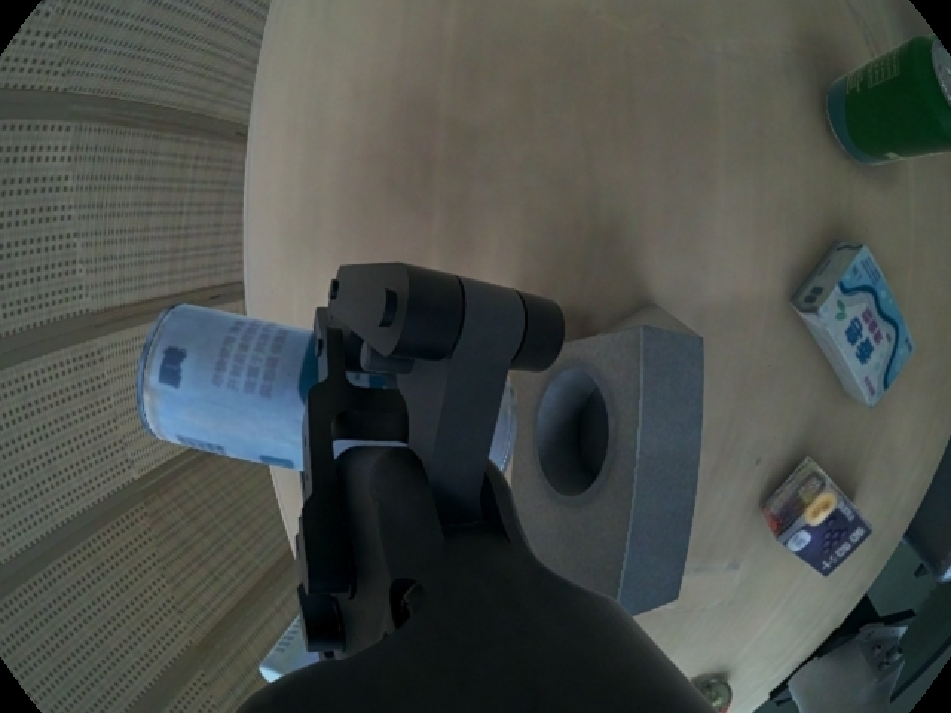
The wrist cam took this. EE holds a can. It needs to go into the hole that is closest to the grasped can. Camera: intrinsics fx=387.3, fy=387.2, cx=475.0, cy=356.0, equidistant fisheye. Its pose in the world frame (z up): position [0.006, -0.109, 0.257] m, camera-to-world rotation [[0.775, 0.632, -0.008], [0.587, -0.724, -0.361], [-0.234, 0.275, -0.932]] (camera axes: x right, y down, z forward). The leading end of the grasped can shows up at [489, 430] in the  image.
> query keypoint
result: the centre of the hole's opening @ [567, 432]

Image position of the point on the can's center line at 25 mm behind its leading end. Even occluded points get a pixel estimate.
[431, 422]

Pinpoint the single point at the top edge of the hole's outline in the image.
[568, 369]

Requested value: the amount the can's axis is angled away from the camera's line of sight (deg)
67

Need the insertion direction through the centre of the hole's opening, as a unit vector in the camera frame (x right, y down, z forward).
[0.94, 0.10, 0.34]

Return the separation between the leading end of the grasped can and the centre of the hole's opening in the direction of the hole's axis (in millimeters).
29.8

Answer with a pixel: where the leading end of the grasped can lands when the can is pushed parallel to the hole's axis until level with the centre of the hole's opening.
[550, 432]

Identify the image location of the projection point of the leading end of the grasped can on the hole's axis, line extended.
[503, 431]

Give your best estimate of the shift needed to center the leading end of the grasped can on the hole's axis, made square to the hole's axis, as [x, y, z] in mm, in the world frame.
[2.6, 8.9, 10.3]

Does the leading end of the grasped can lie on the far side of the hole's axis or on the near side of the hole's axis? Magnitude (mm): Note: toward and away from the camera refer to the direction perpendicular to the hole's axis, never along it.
13.9 mm to the far side

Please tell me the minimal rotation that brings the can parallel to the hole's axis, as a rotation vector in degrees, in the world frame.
[1, 3, 4]

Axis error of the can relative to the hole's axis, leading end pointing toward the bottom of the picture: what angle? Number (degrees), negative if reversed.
5

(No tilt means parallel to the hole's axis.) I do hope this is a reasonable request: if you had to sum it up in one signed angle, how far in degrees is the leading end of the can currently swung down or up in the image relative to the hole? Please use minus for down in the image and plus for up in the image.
-5°

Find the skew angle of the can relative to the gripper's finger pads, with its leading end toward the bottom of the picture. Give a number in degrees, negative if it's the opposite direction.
0

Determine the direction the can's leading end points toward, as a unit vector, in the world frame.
[0.84, 0.29, -0.47]

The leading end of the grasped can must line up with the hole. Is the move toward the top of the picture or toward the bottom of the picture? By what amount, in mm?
0.2 mm down
